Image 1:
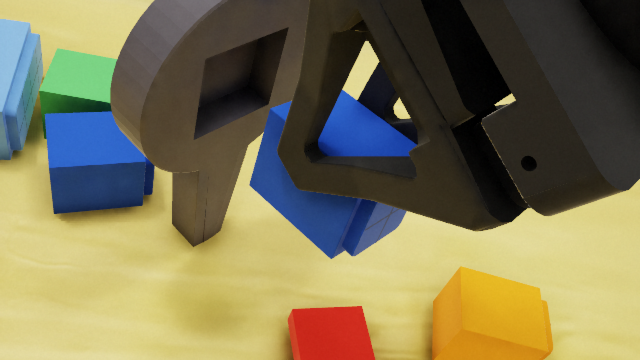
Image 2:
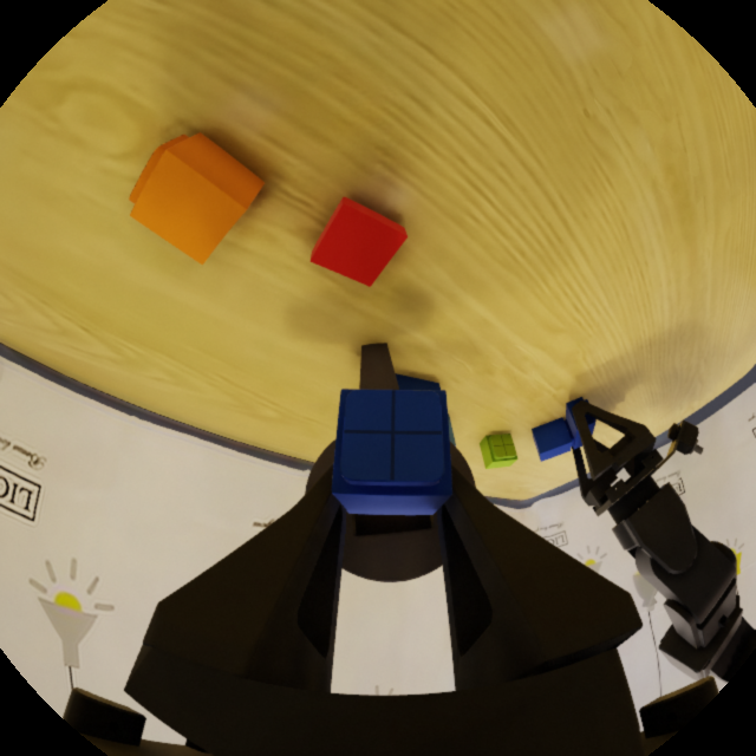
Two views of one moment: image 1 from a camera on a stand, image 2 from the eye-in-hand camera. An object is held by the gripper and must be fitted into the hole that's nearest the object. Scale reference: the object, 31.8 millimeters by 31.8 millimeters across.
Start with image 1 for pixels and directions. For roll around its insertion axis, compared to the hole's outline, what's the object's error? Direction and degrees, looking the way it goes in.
Clockwise 7°

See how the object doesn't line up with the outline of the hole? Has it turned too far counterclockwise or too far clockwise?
clockwise

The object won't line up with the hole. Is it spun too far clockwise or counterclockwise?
It's spun 7° too far clockwise.

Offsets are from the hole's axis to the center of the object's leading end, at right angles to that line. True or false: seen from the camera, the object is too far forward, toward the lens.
True

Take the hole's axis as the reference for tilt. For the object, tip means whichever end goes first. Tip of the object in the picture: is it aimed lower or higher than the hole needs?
lower

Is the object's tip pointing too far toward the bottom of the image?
Yes

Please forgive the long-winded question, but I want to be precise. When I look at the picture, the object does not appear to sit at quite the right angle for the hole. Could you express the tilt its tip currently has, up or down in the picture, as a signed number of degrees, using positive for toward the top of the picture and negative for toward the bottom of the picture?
-3°

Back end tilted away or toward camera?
toward

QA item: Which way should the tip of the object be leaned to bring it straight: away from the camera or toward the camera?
The tip should be leaned 4° toward the camera.

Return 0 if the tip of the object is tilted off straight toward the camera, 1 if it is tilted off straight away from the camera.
1

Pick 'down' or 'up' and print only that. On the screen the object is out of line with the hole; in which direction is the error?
down
